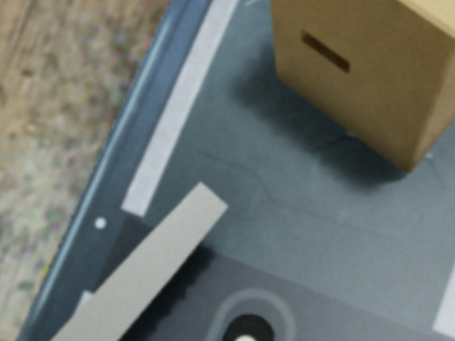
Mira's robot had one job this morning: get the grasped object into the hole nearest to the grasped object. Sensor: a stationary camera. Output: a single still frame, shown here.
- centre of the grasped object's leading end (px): (214, 194)
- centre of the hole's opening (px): (325, 51)
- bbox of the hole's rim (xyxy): [300, 28, 350, 74]
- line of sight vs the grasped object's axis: 85°
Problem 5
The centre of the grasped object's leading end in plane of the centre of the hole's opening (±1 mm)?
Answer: no
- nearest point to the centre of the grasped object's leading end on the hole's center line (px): (208, 186)
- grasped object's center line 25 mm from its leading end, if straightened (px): (106, 319)
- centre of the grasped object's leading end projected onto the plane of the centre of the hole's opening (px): (329, 60)
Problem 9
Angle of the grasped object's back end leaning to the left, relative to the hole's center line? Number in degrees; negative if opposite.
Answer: 1
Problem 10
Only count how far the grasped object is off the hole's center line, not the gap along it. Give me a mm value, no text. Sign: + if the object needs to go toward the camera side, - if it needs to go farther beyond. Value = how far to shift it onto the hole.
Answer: 1.9
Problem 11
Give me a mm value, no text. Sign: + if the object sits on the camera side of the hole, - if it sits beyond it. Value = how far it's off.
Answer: -1.9
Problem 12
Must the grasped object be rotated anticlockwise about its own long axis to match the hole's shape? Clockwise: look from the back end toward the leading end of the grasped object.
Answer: yes
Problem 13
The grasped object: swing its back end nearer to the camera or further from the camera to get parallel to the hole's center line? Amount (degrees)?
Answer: nearer, 2°
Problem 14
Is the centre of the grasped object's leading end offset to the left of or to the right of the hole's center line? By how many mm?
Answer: right, 1.4 mm
